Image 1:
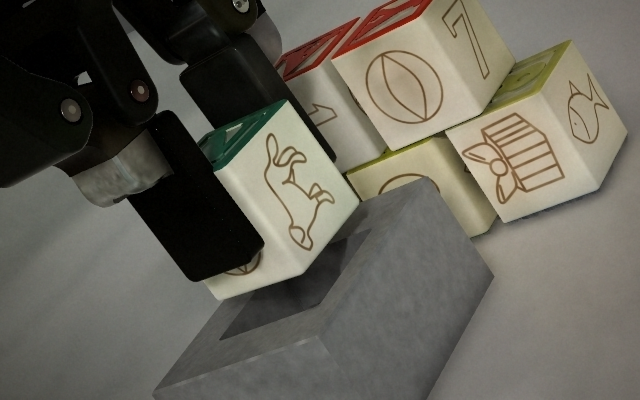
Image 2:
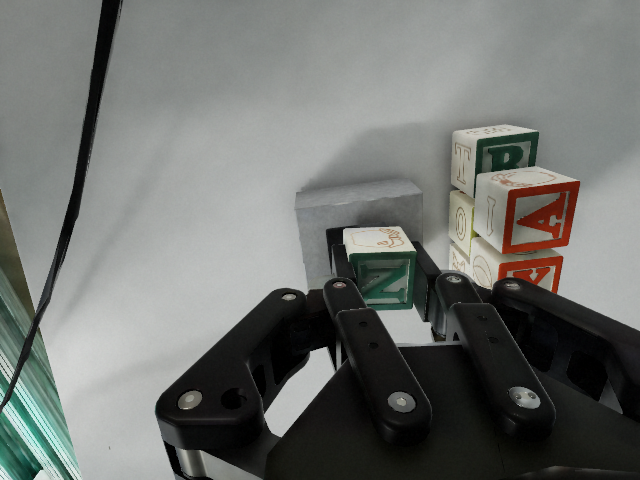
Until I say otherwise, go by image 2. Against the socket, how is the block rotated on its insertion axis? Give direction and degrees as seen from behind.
Clockwise 5.4°
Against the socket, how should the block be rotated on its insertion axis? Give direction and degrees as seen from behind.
Anticlockwise 5.4°
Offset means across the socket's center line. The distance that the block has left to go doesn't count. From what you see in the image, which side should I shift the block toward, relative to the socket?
The left
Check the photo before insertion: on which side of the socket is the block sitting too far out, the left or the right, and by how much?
The right, 6 mm
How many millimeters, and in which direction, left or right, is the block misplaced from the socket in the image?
6 mm, right
